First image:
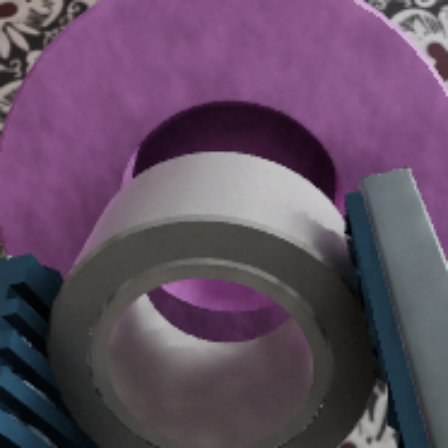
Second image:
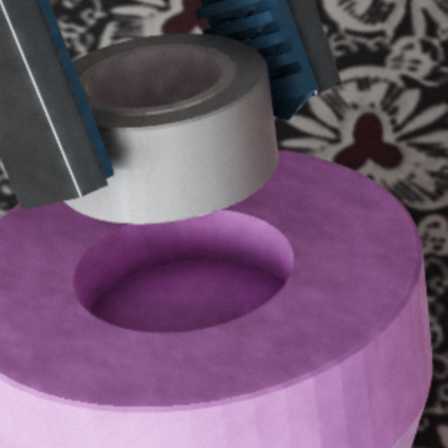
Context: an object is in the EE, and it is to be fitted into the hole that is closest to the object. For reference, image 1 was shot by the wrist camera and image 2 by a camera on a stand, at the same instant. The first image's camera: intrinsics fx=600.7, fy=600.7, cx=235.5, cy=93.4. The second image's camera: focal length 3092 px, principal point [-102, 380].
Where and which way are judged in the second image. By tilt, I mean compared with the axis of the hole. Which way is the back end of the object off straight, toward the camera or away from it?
Away from the camera, by 6°.
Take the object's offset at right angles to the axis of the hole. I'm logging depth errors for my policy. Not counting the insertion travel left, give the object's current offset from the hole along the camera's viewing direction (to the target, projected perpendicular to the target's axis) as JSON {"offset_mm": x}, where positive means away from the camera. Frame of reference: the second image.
{"offset_mm": 1.9}
